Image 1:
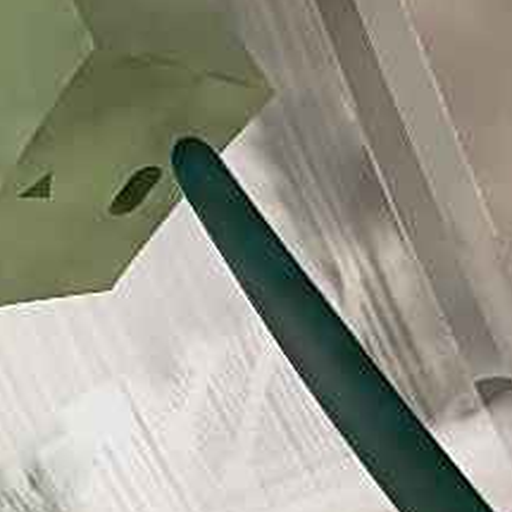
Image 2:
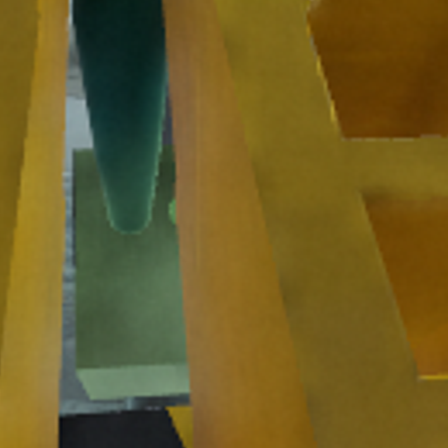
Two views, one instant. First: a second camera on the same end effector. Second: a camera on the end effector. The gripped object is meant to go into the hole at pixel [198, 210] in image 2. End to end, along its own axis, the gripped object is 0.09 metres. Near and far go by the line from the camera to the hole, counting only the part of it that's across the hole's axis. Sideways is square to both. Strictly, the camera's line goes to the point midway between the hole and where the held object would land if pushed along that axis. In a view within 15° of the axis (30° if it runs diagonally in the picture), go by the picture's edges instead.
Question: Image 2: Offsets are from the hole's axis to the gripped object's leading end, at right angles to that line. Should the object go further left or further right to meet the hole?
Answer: right
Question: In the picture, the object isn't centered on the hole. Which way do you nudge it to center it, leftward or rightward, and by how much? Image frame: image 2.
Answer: Rightward, 9.1 mm
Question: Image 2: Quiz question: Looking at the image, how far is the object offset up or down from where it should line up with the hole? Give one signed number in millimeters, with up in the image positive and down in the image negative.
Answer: -2.4 mm
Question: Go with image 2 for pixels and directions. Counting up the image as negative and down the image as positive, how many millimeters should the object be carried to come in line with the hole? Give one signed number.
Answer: -2.4 mm
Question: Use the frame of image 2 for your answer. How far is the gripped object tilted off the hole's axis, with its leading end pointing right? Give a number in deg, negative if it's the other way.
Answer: 0
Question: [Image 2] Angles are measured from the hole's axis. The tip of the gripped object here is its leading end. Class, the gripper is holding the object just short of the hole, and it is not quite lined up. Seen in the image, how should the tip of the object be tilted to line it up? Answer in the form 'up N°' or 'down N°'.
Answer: up 3°
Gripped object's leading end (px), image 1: [181, 143]
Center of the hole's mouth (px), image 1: [135, 191]
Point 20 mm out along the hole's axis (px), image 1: [220, 330]
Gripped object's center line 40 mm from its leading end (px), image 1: [400, 453]
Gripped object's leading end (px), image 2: [130, 223]
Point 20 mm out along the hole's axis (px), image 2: [205, 168]
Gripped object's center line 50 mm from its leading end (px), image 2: [123, 67]
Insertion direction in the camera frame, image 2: [-0.04, 0.45, 0.89]
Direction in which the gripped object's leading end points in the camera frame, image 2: [-0.05, 0.50, 0.87]
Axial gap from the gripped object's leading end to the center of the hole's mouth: 2.2 mm
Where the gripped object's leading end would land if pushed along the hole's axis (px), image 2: [130, 227]
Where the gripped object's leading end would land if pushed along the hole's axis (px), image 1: [172, 129]
